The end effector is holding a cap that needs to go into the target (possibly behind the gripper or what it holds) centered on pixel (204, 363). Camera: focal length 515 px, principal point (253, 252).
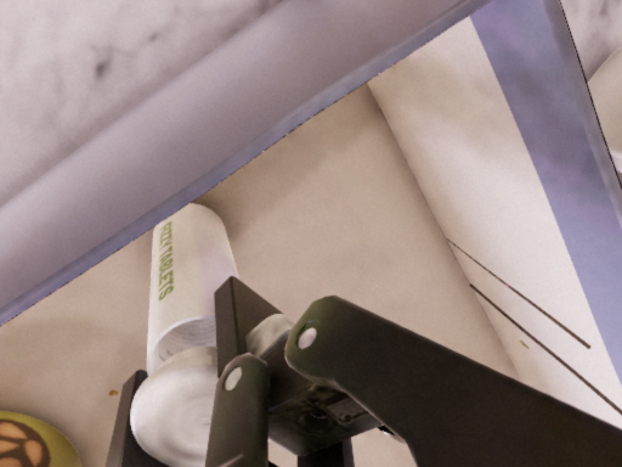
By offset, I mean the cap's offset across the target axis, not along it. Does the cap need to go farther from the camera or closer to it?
Closer to the camera, by 3 mm.
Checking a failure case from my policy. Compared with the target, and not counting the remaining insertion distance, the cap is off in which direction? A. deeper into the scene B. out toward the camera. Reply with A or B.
A
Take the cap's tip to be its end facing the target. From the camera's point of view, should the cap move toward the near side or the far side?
Toward the near side.
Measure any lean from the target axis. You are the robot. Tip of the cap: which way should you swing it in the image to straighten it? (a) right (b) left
b
